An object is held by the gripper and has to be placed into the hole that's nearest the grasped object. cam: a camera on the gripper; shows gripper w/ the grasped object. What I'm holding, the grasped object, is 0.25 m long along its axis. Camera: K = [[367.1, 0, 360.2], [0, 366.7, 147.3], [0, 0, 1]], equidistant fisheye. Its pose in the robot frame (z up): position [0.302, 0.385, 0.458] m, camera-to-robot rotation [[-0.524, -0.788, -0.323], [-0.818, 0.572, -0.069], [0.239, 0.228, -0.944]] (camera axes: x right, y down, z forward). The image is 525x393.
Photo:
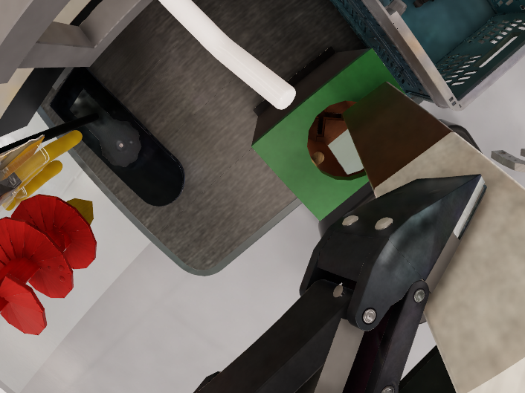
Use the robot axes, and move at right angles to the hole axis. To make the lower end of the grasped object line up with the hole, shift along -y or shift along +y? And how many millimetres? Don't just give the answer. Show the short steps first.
Move right ≈ -22.2 mm, along [-0.54, -0.84, 0.00]
Move down in the image ≈ 21.6 mm, along [-0.84, 0.54, 0.00]
y: -22.2 × -0.84 + 21.6 × 0.54 = 30.3 mm
=> +y, 30.3 mm

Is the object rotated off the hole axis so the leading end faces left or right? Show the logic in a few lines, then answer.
Leading end at (378, 116)
50 mm back along its center line: (393, 135)
If it were straight, that would be at (400, 127)
The difference has a component of 6.5 px left
At about 1.43 px/mm, that's 6.5 / 1.43 = 4.5 mm
Its back end leans asin(4.5 / 50) = 5° that way, so its leading end points right
=> Right

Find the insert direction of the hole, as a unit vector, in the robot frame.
[0.00, 0.00, -1.00]

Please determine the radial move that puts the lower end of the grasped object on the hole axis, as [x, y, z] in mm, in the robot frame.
[-6.2, 30.3, 0.0]

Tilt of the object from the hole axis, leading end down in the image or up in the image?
Up

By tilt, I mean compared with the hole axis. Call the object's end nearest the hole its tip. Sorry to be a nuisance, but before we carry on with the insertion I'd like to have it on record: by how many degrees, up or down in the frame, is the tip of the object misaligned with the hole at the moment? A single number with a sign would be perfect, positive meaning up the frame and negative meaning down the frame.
+6°

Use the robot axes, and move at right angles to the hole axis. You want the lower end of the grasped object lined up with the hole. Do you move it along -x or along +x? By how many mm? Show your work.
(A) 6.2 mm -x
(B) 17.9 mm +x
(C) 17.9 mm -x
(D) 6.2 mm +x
Move right ≈ -22.2 mm, along [-0.54, -0.84, 0.00]
Move down in the image ≈ 21.6 mm, along [-0.84, 0.54, 0.00]
x: -22.2 × -0.54 + 21.6 × -0.84 = -6.2 mm
=> A

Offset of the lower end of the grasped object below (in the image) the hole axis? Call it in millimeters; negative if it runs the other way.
-21.6

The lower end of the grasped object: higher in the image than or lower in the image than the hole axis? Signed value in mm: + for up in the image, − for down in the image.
21.6

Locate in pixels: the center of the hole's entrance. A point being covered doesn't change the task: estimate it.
(348, 141)

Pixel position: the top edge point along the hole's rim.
(347, 100)

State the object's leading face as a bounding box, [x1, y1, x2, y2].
[344, 82, 411, 149]

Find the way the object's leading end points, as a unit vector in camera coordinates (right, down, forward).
[-0.15, -0.33, 0.93]

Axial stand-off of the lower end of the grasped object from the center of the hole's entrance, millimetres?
Can't tell exactly from this far: roughly 0 to 20 mm. A closer look would help.
